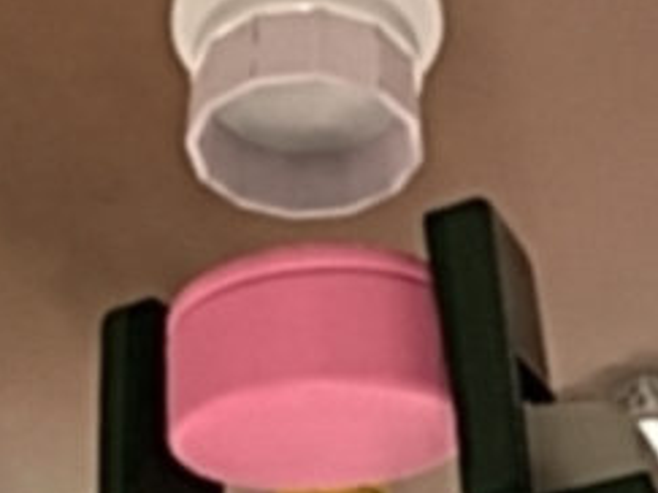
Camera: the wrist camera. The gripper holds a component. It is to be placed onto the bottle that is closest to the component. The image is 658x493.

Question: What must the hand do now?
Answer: Swing the component's back end 4° left, pivoting on its leading end. Shift the component 1.9 mm left and 6.9 mm toward the camera. Then guide it straight on.
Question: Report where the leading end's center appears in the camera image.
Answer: (316, 316)
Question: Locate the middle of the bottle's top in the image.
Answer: (304, 151)
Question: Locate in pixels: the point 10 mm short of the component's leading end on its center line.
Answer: (320, 383)
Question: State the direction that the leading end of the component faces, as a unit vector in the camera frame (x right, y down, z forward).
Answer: [-0.04, -0.70, 0.71]
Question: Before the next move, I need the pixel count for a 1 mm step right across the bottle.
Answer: 7.0
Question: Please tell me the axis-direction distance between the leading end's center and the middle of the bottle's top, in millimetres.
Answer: 22.9
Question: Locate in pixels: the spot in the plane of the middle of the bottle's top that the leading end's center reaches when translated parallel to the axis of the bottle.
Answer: (317, 180)
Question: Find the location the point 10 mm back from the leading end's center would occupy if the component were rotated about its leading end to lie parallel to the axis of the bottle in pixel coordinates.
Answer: (315, 383)
